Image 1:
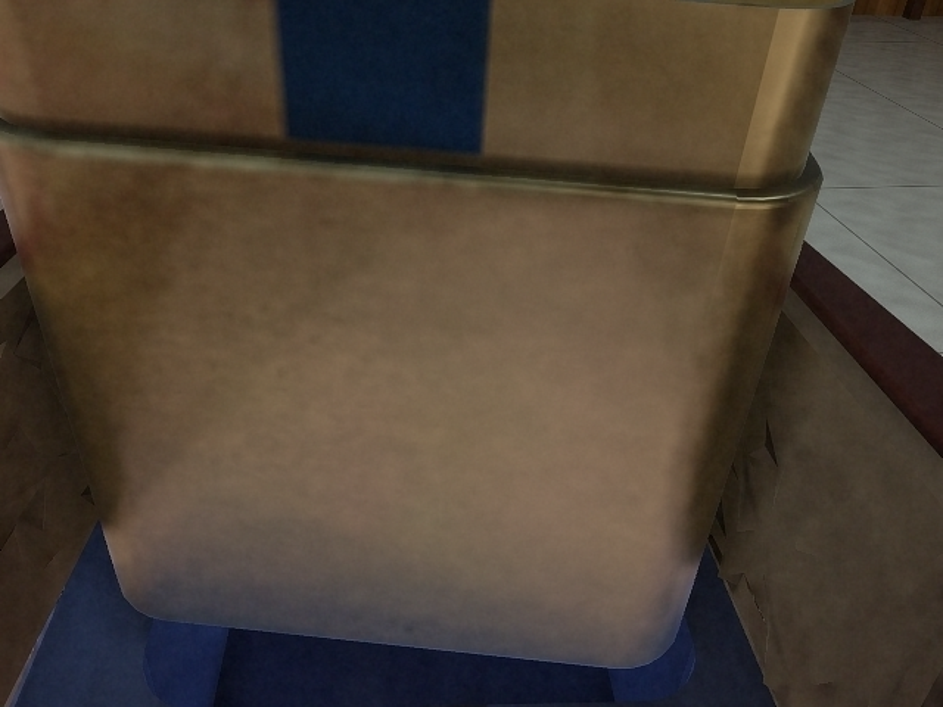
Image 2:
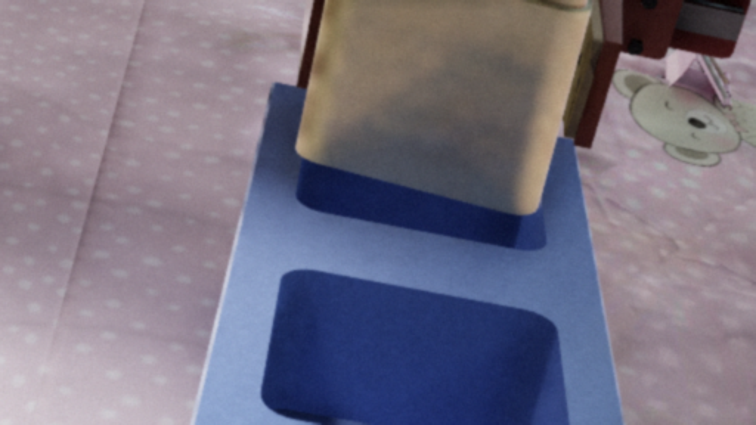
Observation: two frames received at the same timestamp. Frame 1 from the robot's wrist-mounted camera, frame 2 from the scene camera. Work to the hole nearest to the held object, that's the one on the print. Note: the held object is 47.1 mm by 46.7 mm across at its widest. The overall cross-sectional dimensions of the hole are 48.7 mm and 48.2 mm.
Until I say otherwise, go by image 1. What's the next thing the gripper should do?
Roll the held object 8° anticlockwise, as seen from its top. Then guide it straight in.

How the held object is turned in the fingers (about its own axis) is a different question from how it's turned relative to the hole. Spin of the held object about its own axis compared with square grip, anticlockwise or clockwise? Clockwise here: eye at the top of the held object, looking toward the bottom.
Clockwise
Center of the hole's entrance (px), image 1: (423, 498)
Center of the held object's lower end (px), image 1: (425, 448)
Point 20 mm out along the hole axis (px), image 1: (429, 344)
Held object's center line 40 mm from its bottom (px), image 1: (435, 47)
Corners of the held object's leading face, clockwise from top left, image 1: (264, 305), (639, 339), (685, 679), (96, 616)
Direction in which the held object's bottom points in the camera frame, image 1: [-0.05, 0.81, 0.59]
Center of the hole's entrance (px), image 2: (422, 177)
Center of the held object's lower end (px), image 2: (429, 146)
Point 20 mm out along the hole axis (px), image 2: (443, 86)
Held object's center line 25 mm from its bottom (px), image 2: (457, 28)
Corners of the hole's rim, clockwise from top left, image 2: (310, 109), (535, 152), (548, 255), (293, 207)
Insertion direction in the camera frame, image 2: [-0.19, 0.88, 0.43]
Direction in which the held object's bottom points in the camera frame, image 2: [-0.20, 0.89, 0.41]
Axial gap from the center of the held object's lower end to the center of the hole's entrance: 7.1 mm
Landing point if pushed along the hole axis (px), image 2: (422, 177)
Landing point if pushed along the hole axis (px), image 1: (423, 498)

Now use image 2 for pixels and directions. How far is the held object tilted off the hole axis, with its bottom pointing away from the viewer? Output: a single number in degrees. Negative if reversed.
-1
